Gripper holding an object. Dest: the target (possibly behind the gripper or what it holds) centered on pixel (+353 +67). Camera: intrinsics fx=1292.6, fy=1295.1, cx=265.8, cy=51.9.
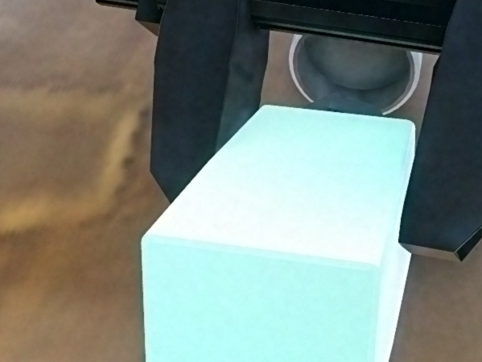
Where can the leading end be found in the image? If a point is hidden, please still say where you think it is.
[343, 144]
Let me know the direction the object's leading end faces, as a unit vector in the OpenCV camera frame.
[0.26, -0.38, 0.89]
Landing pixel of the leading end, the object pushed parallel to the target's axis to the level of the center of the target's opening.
[356, 83]
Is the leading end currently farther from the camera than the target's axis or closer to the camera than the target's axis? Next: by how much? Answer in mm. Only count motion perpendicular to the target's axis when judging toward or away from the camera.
farther, 3.7 mm
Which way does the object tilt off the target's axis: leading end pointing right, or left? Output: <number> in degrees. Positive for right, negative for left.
6
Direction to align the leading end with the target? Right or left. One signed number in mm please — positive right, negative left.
-1.3
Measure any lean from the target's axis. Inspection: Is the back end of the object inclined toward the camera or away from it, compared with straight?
The back end is inclined 10° toward the camera.
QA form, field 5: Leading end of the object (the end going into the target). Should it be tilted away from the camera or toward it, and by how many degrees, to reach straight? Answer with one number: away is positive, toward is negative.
-10°
